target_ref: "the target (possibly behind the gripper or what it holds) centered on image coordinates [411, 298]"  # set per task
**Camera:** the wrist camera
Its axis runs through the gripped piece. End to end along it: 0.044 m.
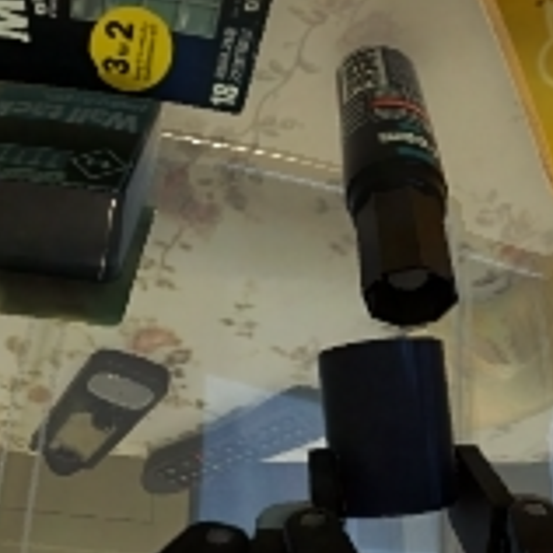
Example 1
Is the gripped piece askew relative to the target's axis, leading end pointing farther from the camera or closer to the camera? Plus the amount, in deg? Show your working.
If it were straight, the gripped piece would be seen about 56° from end-on
It's seen about 82° from end-on
Its back end leans 82 - 56 = 26° farther from the camera, so its leading end points closer to the camera
Answer: 26° closer
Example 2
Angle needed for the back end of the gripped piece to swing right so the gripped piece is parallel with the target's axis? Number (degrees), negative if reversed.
-1
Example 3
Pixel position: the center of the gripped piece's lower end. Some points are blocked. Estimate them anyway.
[379, 348]
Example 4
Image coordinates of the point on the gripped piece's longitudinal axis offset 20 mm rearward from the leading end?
[387, 422]
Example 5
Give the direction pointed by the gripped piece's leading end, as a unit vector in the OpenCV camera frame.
[-0.10, -0.99, 0.07]
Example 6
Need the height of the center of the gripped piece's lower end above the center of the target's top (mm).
17.7
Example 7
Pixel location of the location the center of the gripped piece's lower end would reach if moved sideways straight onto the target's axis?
[417, 348]
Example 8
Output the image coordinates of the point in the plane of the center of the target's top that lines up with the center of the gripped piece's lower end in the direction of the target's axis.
[375, 298]
